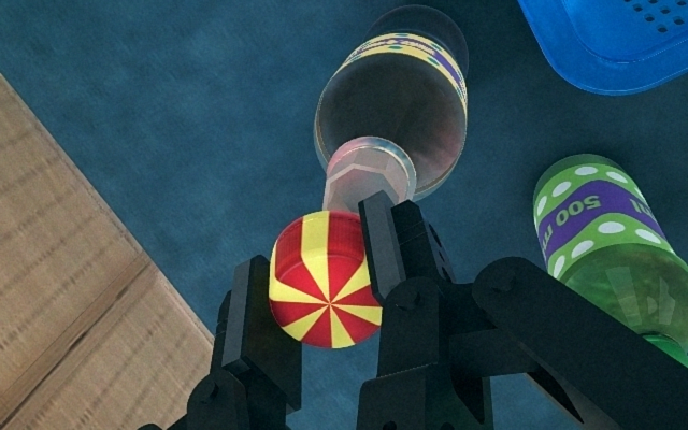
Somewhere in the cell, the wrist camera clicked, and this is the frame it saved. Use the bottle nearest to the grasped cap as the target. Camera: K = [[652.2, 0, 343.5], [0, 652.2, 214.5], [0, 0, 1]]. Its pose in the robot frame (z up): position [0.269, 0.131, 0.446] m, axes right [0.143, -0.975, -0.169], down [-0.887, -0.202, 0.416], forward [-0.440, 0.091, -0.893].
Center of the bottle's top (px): [362, 203]
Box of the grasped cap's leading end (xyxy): [271, 209, 392, 311]
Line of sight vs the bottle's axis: 25 deg
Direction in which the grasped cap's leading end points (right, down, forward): [0.02, -0.48, 0.88]
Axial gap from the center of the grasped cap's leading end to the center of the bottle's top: 3.51 cm
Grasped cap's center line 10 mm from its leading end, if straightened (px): [324, 282]
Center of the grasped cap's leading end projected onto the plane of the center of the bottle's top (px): [353, 208]
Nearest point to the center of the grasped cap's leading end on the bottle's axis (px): [343, 256]
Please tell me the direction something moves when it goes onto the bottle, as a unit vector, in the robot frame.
[0.00, 0.00, -1.00]
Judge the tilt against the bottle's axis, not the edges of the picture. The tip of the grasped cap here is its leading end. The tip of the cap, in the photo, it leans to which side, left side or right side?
left
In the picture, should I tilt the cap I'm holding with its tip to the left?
No
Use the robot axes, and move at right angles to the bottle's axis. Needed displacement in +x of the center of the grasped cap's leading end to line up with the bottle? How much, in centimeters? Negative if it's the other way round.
0.24
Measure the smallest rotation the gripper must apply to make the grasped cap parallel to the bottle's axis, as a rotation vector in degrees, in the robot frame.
[-9, 3, 0]
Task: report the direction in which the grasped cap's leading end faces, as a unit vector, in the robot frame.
[0.05, 0.16, -0.99]
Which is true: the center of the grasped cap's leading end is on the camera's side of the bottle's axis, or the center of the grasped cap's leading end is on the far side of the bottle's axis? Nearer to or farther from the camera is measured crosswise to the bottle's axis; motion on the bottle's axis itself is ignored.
Far side
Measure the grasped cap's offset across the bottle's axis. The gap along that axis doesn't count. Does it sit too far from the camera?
Yes.
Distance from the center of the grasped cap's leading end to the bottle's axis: 0.36 cm
